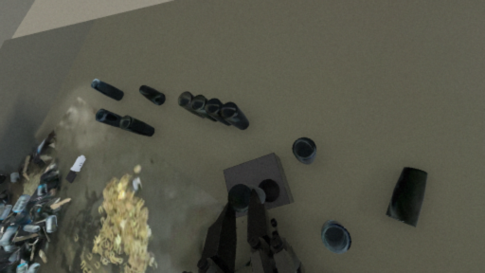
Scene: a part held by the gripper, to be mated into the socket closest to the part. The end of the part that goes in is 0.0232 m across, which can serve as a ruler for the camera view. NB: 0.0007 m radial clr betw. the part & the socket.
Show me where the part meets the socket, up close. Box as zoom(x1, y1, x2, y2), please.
zoom(210, 140, 310, 240)
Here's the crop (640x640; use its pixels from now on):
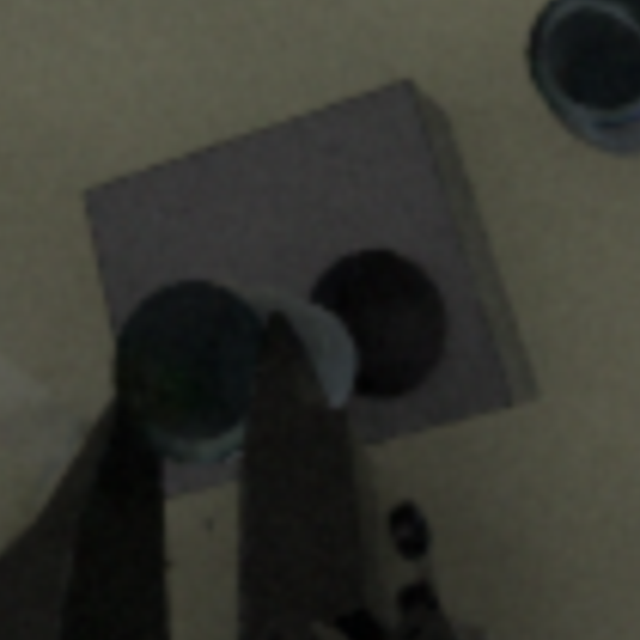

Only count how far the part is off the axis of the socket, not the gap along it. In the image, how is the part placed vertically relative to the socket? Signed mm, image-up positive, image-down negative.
-6.2 mm

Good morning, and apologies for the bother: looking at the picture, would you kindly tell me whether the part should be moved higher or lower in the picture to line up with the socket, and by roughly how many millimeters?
Higher, by 6.2 mm

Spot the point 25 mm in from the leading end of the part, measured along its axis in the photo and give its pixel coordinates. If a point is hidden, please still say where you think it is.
(256, 365)

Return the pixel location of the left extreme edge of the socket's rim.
(304, 323)

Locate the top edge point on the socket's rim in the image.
(372, 248)

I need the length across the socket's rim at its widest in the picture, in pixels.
152

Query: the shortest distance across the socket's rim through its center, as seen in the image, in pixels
142

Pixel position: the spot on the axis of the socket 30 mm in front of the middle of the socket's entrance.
(328, 319)

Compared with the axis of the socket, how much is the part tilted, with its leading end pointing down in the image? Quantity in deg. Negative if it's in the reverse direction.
-1

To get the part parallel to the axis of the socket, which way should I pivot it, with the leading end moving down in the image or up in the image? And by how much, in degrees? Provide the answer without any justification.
1° down

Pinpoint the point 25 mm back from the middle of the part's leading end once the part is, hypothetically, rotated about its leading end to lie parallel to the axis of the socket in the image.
(256, 362)

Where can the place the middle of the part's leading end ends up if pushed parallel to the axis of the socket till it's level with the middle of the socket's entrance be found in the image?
(306, 360)

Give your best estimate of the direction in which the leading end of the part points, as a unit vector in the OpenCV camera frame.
[0.35, 0.25, 0.90]

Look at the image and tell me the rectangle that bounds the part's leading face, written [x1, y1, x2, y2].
[250, 303, 357, 419]

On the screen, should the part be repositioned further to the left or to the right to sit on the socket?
It should be repositioned further to the right.

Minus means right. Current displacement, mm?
12.3 mm

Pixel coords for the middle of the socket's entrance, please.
(375, 323)

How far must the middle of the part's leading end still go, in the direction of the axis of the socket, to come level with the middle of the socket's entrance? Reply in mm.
Unclear when looking along the axis: roughly 0 to 20 mm. A look from the side would settle it.
